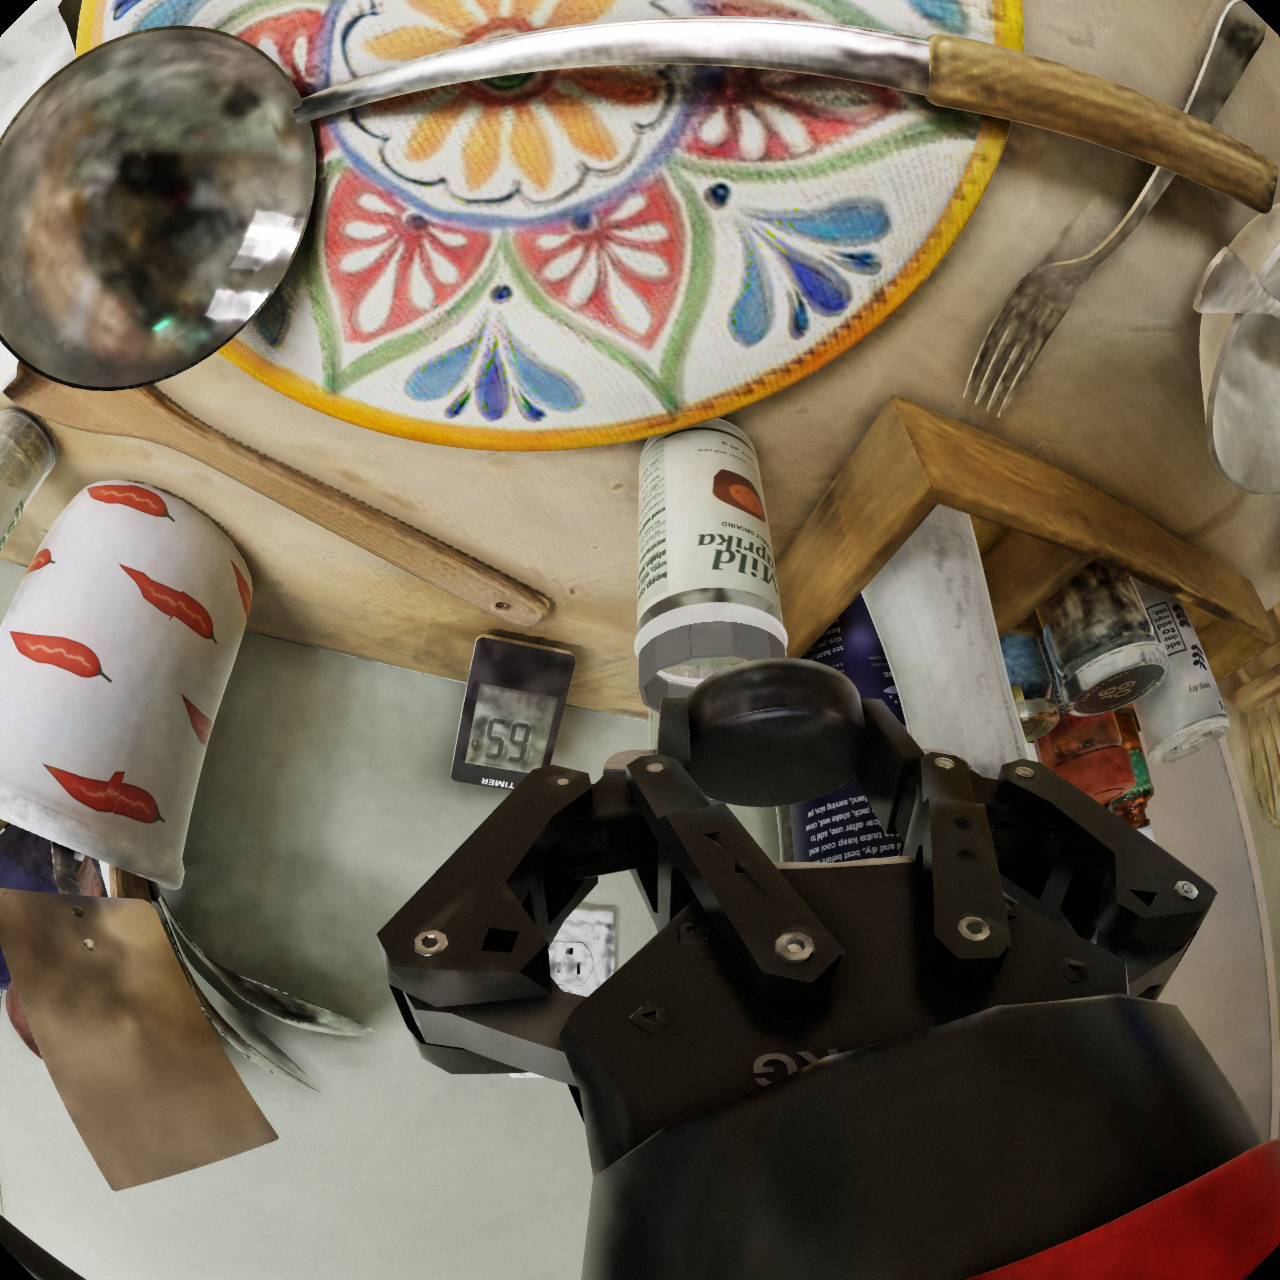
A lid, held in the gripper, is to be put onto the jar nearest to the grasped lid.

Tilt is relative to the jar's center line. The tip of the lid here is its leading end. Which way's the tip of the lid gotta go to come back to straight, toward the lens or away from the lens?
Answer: Toward
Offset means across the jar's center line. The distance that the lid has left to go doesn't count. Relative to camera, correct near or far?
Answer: Far
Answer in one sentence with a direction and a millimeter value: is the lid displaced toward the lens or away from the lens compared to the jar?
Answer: It is displaced 6 mm toward the lens.
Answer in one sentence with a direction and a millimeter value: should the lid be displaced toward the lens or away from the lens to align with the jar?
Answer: It should be displaced 6 mm away from the lens.
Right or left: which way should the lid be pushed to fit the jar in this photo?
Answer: It should be pushed to the left.
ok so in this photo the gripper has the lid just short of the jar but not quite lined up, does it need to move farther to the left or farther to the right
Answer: farther to the left
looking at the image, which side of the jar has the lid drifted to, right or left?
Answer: right
